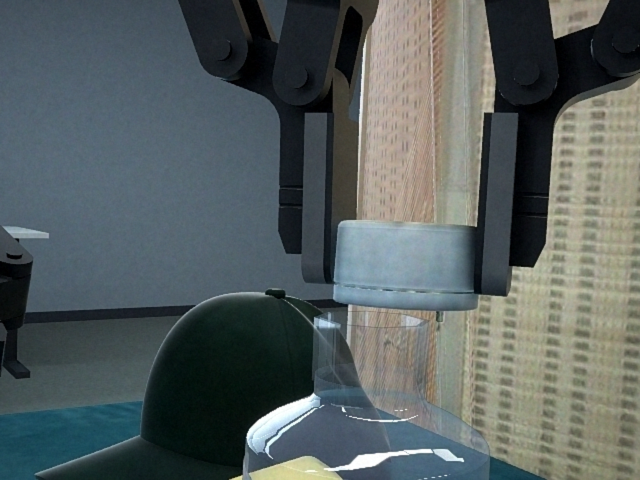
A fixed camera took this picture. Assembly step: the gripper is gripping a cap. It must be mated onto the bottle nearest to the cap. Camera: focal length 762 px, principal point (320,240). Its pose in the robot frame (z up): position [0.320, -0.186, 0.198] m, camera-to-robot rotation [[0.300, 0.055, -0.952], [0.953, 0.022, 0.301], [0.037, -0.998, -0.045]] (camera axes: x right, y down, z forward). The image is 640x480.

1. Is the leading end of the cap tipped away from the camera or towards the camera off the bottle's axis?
Towards

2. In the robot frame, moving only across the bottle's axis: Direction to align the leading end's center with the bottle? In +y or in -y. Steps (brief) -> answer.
Move right ≈ -7.0 mm, along [0.39, 0.92, 0.00]
Move away from the camera ≈ 4.2 mm, along [-0.92, 0.39, 0.00]
y: -7.0 × 0.92 + 4.2 × 0.39 = -4.8 mm
So: -y

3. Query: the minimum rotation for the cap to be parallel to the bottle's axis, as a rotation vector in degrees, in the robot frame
[1, 2, 0]

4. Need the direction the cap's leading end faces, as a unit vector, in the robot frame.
[0.04, -0.03, -1.00]

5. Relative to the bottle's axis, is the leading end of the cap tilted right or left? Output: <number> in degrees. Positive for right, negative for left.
0

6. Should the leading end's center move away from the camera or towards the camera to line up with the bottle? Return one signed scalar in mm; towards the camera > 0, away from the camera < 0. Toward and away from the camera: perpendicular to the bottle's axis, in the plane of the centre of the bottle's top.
-4.2

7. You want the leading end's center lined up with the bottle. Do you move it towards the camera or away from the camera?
Away

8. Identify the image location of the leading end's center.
(404,304)

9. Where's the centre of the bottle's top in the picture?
(372,318)

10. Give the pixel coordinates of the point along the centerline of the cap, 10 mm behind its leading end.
(407,258)

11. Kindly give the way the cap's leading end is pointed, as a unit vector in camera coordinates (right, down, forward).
[-0.05, 1.00, 0.00]

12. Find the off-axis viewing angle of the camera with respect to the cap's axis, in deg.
86

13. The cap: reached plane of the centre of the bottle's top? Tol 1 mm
No

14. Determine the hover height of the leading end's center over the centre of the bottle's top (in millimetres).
4.2

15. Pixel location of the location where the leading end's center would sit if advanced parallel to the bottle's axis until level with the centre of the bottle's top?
(404,323)
